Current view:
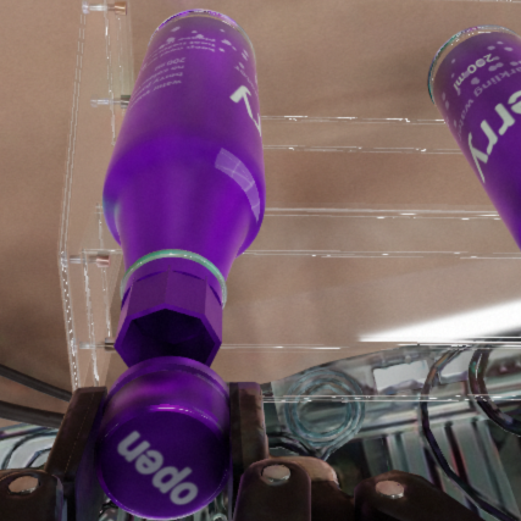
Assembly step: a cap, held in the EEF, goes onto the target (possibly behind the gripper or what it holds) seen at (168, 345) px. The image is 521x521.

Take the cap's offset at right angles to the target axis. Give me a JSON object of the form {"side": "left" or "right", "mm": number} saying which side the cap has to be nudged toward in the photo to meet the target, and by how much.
{"side": "left", "mm": 2.0}
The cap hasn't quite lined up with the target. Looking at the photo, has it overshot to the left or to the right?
It has overshot to the right.
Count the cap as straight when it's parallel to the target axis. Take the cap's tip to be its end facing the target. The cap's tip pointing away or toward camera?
away
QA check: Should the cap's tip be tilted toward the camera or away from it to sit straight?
The tip should be tilted 14.7° toward the camera.
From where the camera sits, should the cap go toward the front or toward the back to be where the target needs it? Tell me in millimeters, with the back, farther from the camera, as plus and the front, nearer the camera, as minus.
-12.1 mm
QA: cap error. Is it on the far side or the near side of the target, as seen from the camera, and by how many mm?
Far side, 12.1 mm
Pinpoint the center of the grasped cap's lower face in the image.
[169, 415]
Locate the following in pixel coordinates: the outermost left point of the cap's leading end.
[102, 410]
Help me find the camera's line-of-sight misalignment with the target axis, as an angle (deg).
42.7°
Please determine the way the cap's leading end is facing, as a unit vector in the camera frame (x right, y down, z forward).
[-0.08, -0.25, 0.96]
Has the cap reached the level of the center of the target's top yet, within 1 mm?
no
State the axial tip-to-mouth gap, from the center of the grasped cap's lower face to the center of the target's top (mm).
9.1 mm
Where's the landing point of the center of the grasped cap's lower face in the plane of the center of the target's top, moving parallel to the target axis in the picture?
[172, 384]
